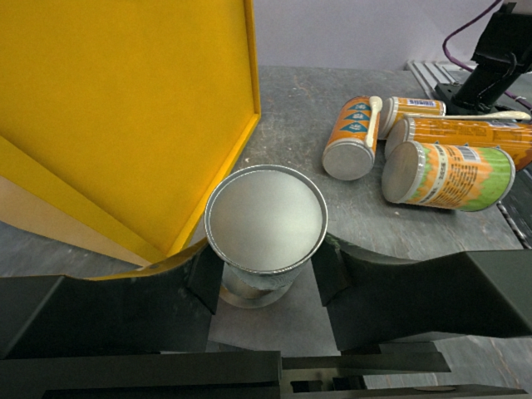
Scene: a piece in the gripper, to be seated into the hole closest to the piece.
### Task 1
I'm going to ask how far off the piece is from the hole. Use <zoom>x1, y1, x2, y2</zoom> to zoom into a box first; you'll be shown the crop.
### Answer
<zoom>160, 160, 370, 370</zoom>
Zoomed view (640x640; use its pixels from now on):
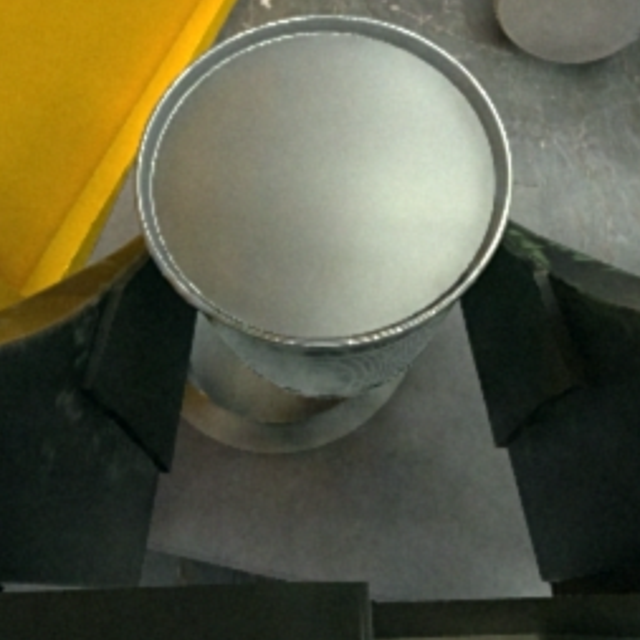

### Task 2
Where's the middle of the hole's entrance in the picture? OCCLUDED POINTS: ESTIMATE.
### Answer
[283, 292]

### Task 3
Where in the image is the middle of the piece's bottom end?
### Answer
[327, 266]

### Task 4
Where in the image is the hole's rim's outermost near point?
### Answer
[302, 419]

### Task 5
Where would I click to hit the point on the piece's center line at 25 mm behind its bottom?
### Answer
[326, 232]

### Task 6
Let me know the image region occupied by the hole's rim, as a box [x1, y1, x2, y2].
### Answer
[168, 193, 398, 421]

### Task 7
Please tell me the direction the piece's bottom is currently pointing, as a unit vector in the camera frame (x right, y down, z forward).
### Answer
[0.02, 0.55, 0.83]

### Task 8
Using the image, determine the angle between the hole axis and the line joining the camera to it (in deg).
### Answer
21

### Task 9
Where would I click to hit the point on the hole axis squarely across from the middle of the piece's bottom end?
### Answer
[276, 268]

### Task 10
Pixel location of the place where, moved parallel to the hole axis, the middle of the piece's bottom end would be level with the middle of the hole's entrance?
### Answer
[330, 291]

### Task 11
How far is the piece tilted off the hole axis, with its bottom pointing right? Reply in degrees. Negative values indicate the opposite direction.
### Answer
0

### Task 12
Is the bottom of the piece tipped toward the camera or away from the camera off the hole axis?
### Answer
away

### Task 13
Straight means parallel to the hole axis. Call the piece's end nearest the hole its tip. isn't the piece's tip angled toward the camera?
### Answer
no

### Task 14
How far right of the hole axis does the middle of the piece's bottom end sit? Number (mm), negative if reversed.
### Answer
14.3

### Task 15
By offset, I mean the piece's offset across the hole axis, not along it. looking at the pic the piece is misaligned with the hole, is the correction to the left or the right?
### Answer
to the left
